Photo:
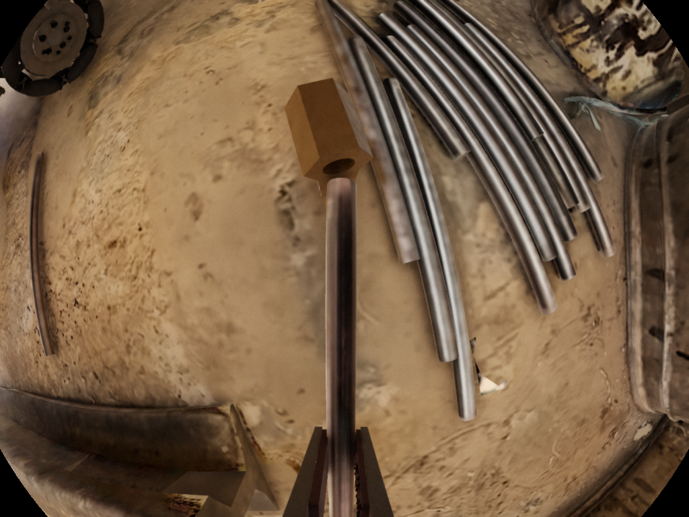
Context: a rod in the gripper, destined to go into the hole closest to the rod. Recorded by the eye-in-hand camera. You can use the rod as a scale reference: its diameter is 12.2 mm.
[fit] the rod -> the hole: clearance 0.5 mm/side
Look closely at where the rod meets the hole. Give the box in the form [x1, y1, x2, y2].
[270, 150, 410, 290]
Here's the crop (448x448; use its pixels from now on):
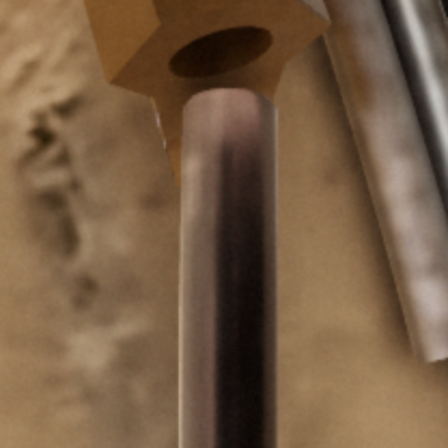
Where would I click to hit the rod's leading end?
(229, 103)
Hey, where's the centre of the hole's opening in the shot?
(221, 53)
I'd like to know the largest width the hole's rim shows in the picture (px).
109 px
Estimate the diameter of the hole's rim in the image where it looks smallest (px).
42 px
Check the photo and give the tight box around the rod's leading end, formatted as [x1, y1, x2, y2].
[183, 85, 277, 119]
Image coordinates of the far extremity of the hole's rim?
(227, 72)
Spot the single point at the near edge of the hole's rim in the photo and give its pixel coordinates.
(214, 31)
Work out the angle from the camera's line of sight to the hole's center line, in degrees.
67.1 deg
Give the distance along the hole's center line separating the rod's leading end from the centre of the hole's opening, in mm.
3 mm
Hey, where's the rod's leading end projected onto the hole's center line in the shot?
(229, 77)
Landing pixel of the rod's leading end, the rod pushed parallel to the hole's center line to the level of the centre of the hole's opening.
(222, 80)
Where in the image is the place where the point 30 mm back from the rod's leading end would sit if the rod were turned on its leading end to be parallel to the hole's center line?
(297, 320)
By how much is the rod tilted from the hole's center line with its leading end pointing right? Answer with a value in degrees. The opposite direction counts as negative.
+16.6
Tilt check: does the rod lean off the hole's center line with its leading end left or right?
Right
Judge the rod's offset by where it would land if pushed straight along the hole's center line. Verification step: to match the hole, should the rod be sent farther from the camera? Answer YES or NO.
NO
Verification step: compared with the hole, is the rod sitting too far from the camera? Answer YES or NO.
YES
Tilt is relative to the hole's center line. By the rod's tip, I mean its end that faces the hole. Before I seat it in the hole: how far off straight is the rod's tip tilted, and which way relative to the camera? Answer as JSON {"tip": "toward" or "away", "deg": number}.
{"tip": "away", "deg": 2.8}
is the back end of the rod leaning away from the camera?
no
